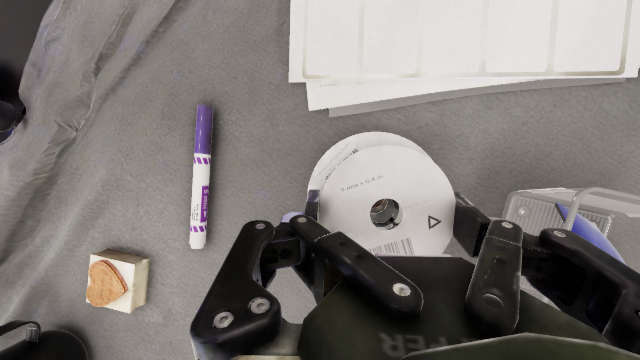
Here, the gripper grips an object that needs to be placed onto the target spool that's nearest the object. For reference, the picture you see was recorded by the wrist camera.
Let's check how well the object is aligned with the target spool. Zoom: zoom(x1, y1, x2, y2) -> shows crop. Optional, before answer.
zoom(210, 50, 510, 350)
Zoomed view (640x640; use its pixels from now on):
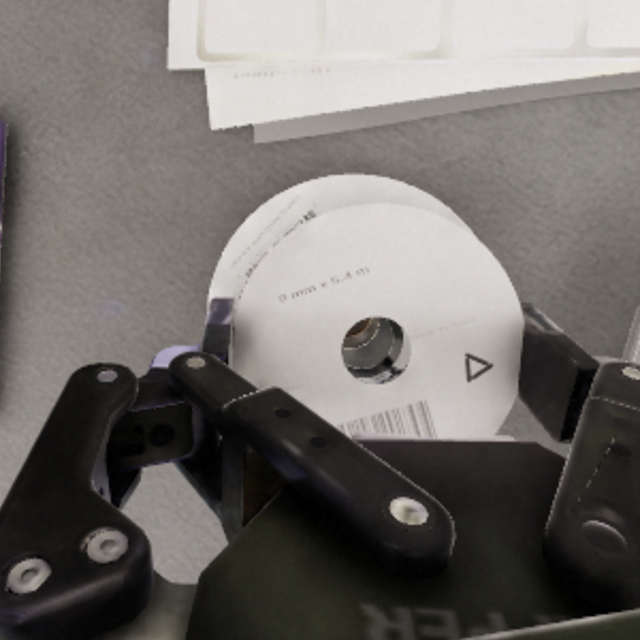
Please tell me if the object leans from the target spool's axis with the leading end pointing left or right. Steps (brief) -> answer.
Leading end at (361, 338)
10 mm back along its center line: (368, 345)
If it were straight, that would be at (365, 344)
The difference has a component of 3.1 px right
At about 3.42 px/mm, that's 3.1 / 3.42 = 0.9 mm
Its tail end leans asin(0.9 / 10) = 5° that way, so its leading end points left
Answer: Left
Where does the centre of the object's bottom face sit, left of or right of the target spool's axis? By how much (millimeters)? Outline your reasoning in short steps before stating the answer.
Leading end at (361, 338), target spool at (349, 320)
Gap along the axis ≈ 12.5 mm
Pushed straight on, it lands at (358, 331)
Its miss has a component of 9.2 px right
Scale that way ≈ 2.98 px/mm
Offset = 9.2 / 2.98 = 3.1 mm
Answer: Right, 3.1 mm
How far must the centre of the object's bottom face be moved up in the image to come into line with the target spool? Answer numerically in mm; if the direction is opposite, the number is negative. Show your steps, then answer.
Leading end at (361, 338), target spool at (349, 320)
Gap along the axis ≈ 12.5 mm
Pushed straight on, it lands at (358, 331)
Its miss has a component of 11.5 px down in the image
Scale that way ≈ 2.9 px/mm
Offset = 11.5 / 2.9 = 4.0 mm
Answer: 4.0
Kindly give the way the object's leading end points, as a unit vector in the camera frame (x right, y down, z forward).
[0.04, -0.10, 0.99]
